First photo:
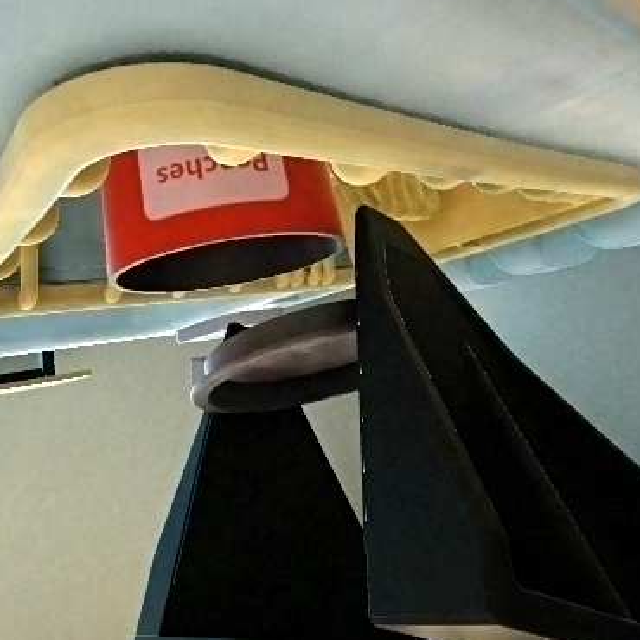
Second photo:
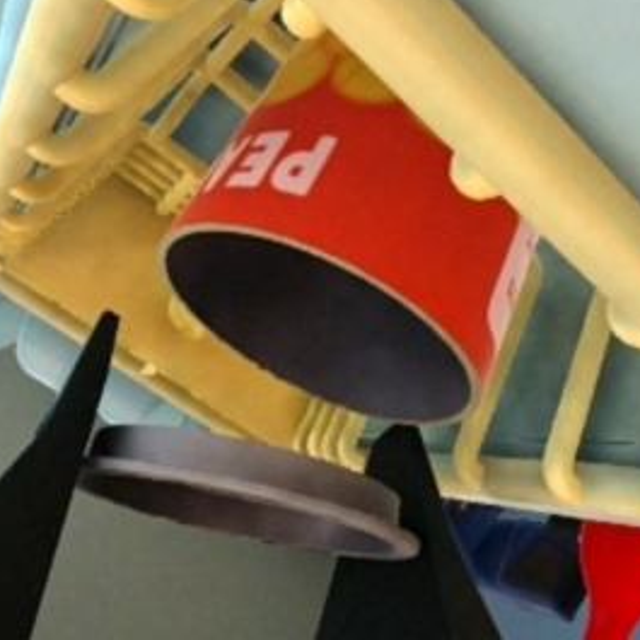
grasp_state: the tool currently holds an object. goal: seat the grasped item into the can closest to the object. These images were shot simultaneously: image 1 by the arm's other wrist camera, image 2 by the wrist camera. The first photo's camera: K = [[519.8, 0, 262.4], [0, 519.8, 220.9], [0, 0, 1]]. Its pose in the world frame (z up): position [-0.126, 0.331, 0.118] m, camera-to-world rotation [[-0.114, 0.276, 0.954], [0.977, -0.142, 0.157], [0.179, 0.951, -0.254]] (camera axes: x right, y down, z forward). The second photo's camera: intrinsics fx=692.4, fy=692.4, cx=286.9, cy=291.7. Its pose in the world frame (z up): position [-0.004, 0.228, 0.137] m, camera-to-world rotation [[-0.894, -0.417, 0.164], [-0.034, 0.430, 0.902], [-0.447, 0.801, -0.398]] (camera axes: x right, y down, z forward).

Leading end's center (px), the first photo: [314, 343]
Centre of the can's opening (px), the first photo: [230, 265]
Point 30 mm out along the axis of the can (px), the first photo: [250, 382]
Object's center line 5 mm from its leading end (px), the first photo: [319, 362]
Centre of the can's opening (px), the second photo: [310, 335]
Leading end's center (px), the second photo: [246, 473]
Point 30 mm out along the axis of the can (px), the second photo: [229, 489]
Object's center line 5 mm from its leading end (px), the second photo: [240, 500]
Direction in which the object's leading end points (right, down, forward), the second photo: [0.20, -0.88, 0.42]
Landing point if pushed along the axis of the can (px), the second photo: [301, 367]
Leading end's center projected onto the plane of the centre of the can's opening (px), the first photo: [296, 256]
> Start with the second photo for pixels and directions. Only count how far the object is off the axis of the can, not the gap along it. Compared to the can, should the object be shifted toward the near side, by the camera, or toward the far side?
Toward the near side, 18.2 mm.
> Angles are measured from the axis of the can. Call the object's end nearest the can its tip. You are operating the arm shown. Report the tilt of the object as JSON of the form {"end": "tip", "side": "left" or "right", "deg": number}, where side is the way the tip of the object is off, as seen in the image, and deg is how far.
{"end": "tip", "side": "left", "deg": 15}
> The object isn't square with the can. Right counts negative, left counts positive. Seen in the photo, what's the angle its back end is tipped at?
-15°
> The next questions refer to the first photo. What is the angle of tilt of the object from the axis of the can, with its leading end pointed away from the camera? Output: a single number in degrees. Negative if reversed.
15
